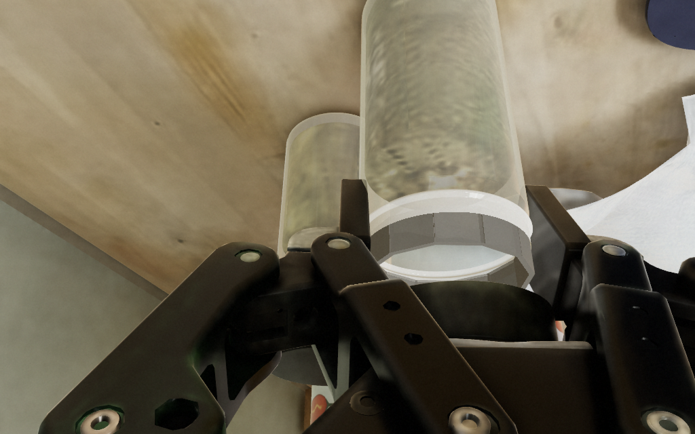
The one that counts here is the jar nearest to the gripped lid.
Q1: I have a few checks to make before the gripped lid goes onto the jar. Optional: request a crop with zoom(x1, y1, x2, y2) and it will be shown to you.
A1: zoom(320, 114, 640, 434)
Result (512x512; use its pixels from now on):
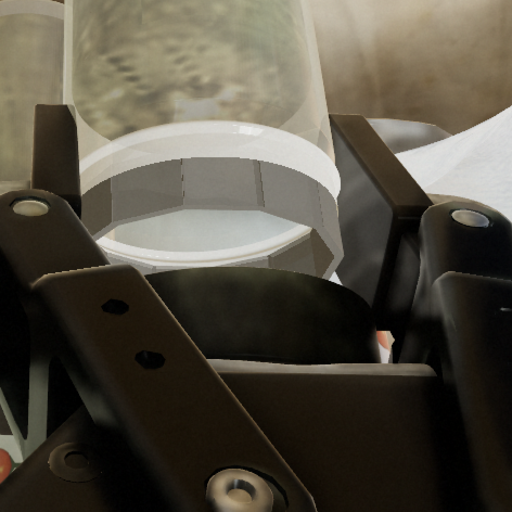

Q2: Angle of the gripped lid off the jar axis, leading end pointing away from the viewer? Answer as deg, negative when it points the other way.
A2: 0

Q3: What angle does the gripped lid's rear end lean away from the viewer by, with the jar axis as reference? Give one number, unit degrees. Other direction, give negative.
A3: 0

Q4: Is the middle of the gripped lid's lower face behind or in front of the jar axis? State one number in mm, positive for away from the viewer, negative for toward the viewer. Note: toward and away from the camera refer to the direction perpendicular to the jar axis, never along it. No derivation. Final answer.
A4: +1.8

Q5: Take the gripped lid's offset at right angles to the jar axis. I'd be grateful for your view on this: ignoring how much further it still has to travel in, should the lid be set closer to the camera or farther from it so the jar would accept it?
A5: closer

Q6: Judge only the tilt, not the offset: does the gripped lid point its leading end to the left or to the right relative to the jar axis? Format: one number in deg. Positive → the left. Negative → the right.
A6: -1

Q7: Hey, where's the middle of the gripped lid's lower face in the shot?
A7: (209, 332)

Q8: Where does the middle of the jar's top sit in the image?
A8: (202, 270)

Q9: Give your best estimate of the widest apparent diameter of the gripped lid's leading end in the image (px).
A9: 322 px

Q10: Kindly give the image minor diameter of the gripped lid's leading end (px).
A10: 115 px

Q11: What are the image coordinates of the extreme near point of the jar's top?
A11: (196, 205)

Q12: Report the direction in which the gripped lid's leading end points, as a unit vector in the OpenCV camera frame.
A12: [0.02, -0.86, 0.51]

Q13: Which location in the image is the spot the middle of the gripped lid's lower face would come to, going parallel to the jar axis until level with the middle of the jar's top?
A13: (204, 274)

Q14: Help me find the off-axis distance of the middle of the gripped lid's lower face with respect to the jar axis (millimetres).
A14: 1.9 mm
